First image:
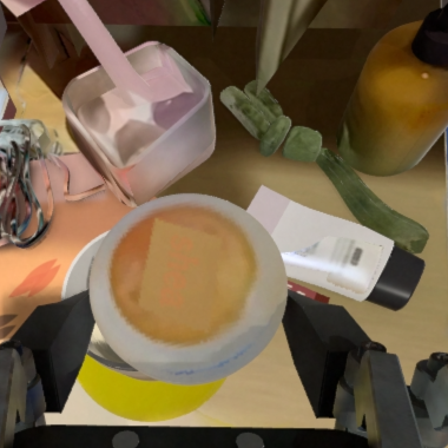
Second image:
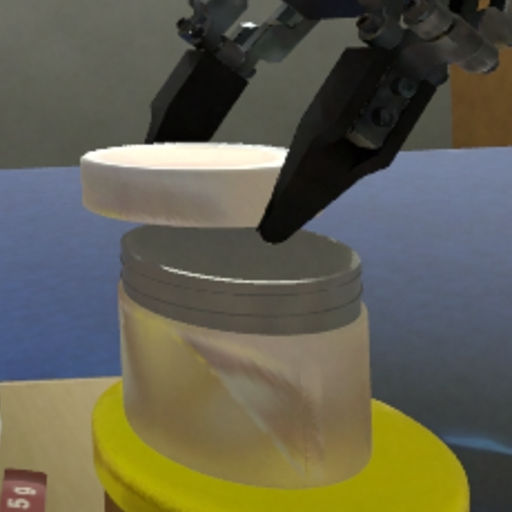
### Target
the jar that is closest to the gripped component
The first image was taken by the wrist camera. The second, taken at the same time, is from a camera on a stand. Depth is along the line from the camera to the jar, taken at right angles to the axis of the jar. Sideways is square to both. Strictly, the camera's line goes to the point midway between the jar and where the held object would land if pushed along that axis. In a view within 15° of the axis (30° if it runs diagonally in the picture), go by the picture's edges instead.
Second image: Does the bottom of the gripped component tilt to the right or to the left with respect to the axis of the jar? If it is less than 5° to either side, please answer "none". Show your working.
Bottom at (196, 205)
10 mm back along its center line: (194, 173)
If it were straight, that would be at (195, 174)
The difference has a component of 1.0 px to the left
At about 3.47 px/mm, that's 1.0 / 3.47 = 0.3 mm
Its tail end leans asin(0.3 / 10) = 2° that way, so its bottom points to the right
Answer: none
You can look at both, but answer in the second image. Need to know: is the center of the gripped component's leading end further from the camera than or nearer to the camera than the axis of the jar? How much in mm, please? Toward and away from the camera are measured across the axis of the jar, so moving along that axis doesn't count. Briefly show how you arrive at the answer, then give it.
The second image: bottom at (196, 205), jar at (233, 247)
The first image: bottom at (187, 293), jar at (133, 292)
Let g be the gap along the axis, d the offset away from the second image's camera, and s the offset to the right in the second image
s ≈ -9.5 mm
In the second image it looks 12.0 mm out along the axis: 0.96 g + 0.28 d = 12.0
In the first image it looks -12.2 mm out along the axis: 0.36 g - 0.87 d - 0.35 s = -12.2
Solving: g = 6.5 mm, d = 20.5 mm
Answer: 20.5 mm further
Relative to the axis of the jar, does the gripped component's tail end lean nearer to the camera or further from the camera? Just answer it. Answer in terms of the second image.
Further
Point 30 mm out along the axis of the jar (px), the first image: (114, 265)
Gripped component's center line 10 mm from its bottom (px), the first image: (187, 285)
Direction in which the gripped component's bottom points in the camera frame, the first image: [0.05, 0.27, 0.96]
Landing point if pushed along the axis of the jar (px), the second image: (197, 225)
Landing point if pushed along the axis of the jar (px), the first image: (188, 298)
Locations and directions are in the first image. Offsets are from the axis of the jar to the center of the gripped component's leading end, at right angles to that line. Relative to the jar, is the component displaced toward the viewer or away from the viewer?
Toward the viewer
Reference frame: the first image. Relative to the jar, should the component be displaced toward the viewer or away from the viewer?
Away from the viewer
